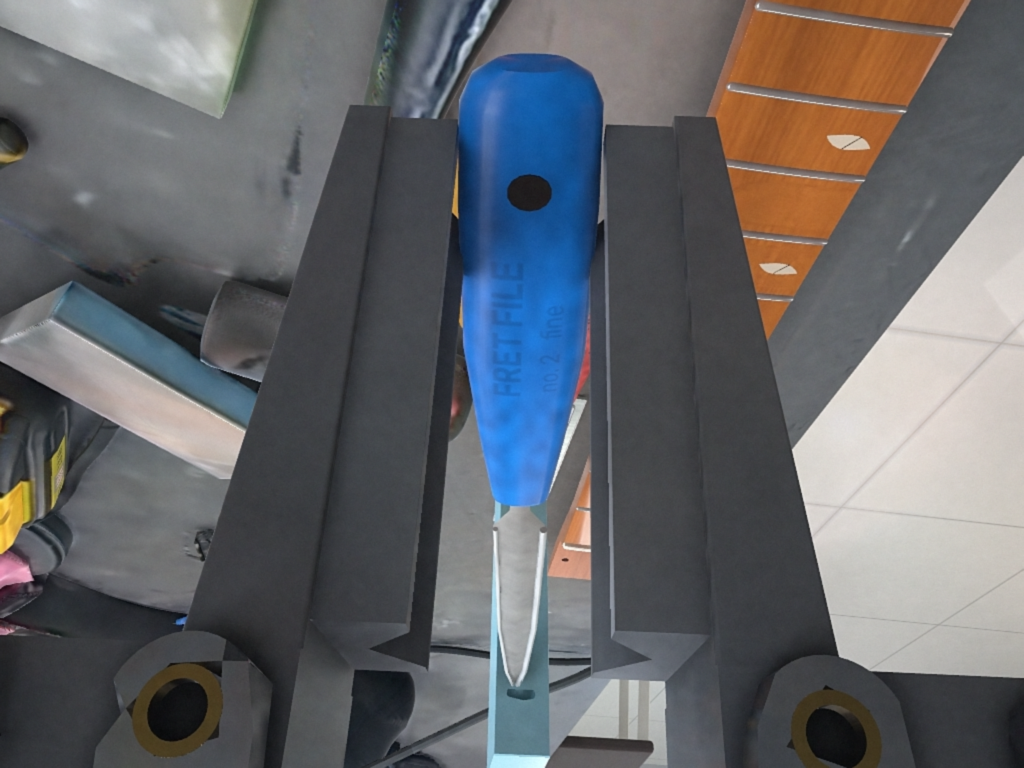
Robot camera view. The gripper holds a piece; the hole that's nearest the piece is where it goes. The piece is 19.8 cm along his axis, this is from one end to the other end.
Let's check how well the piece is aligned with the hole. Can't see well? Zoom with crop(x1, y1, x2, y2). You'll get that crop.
crop(450, 620, 550, 720)
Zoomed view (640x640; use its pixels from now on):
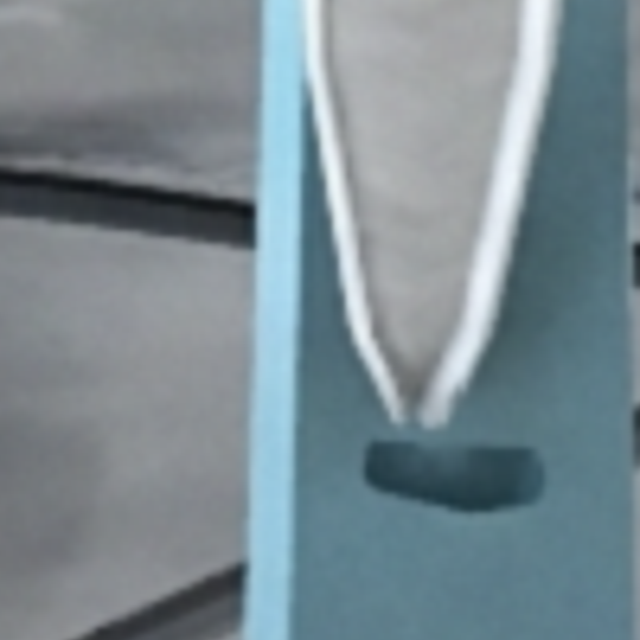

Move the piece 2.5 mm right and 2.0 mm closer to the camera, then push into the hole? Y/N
No. Tilt the piece's rear end 5.1 degrees right, pivoting on its leading end. Then make that move, and slide it straight in.

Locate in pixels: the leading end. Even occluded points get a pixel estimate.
[419, 412]

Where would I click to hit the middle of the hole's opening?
[455, 478]

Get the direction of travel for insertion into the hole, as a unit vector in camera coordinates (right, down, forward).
[-0.10, 0.60, 0.79]

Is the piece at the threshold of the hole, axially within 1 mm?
Yes

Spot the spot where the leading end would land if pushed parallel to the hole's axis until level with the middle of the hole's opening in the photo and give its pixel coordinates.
[418, 417]
